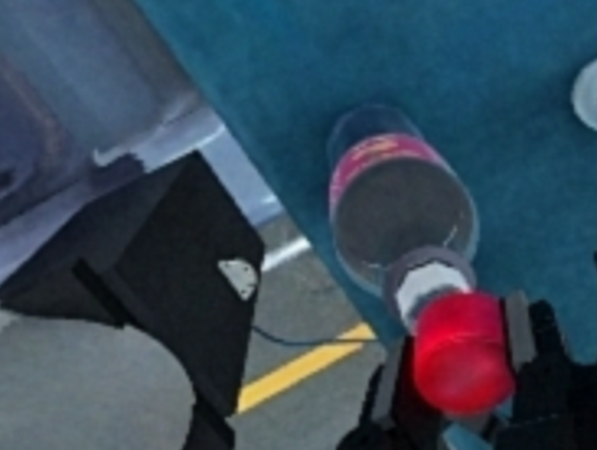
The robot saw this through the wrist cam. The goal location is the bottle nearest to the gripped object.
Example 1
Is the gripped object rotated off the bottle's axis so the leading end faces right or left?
right
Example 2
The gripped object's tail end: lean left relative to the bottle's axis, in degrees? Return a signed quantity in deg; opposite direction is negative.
13
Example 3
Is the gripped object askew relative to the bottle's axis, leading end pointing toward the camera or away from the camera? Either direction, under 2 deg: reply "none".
toward
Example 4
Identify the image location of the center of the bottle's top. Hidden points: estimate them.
[441, 317]
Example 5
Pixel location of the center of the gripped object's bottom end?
[465, 332]
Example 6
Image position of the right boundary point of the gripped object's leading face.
[514, 319]
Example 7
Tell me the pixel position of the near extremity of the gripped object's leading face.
[449, 294]
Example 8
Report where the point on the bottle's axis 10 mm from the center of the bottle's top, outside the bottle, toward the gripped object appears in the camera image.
[447, 333]
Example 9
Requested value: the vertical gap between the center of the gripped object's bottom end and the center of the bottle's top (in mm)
13.8 mm
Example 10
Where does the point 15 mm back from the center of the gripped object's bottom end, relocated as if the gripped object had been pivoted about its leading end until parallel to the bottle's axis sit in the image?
[478, 360]
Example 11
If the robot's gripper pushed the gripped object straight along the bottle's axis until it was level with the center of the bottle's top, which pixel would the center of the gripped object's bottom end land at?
[455, 310]
